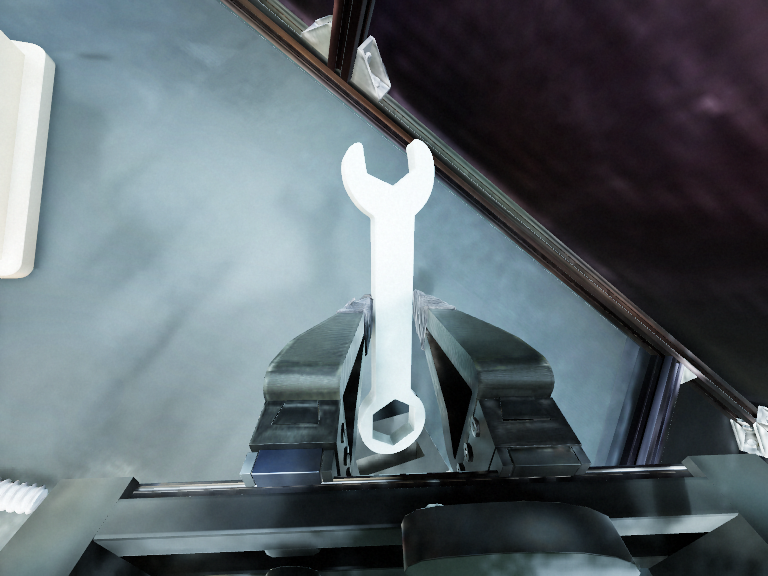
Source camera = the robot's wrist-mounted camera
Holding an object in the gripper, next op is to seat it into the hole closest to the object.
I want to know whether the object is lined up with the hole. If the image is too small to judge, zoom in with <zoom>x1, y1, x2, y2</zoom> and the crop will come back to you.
<zoom>190, 256, 510, 576</zoom>
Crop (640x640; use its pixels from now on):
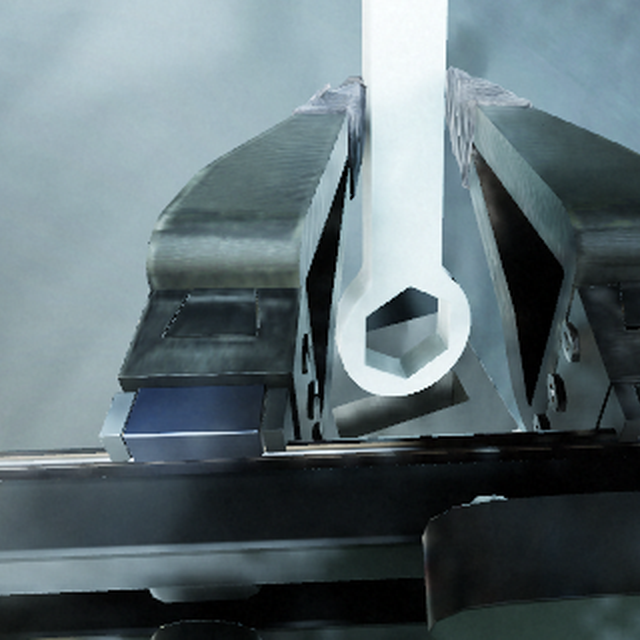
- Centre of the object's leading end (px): [402, 383]
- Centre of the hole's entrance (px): [401, 404]
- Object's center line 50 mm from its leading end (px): [403, 218]
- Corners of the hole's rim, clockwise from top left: [331, 408], [454, 370], [470, 400], [341, 443]
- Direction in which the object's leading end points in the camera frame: [0.00, 0.99, 0.17]
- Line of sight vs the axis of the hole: 38.1°
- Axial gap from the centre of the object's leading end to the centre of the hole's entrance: 8.4 mm
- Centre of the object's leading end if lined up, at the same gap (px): [401, 383]
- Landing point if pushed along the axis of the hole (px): [402, 405]
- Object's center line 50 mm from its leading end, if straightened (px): [404, 238]

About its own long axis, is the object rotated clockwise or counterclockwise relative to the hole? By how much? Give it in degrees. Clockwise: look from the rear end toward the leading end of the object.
Clockwise, 2.1°

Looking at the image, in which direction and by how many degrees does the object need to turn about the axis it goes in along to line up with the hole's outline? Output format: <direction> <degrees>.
counterclockwise 2.1

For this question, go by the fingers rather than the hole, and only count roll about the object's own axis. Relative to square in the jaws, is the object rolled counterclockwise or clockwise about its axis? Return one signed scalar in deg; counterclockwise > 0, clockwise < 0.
+15.9

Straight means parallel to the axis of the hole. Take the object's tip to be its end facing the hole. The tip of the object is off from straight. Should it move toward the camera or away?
away

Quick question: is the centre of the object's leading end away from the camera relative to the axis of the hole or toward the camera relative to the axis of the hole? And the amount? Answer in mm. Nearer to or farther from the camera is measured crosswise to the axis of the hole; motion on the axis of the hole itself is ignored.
Toward, 0.2 mm
